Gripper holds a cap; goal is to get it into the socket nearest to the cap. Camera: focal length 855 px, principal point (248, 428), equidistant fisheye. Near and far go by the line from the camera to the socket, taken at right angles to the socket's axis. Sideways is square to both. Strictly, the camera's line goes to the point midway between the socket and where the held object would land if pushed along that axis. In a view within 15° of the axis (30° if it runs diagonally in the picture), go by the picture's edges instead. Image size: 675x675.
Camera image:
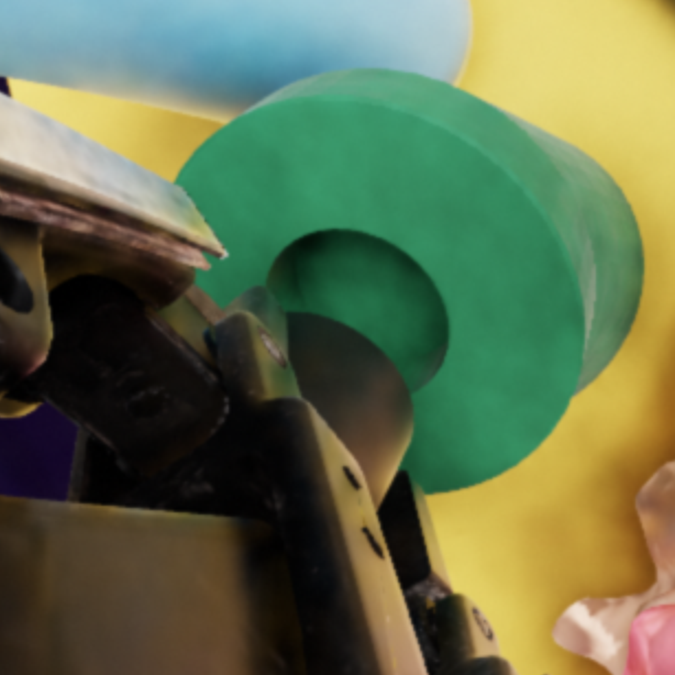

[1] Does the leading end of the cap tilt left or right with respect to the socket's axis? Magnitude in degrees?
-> left, 1°
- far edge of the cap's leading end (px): (276, 457)
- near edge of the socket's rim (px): (400, 248)
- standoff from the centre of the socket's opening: 18.8 mm
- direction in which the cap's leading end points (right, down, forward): [0.42, -0.60, 0.68]
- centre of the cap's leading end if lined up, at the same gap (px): (318, 371)
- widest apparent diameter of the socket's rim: 197 px
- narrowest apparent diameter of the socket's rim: 158 px
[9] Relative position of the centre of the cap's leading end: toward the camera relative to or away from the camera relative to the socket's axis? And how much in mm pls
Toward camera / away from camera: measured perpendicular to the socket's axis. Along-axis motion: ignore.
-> away, 6.1 mm
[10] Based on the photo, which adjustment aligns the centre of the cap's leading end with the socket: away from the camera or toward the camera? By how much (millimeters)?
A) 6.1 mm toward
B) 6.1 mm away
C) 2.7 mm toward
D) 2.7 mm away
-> A
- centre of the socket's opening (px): (353, 319)
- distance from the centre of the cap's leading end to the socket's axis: 6.6 mm
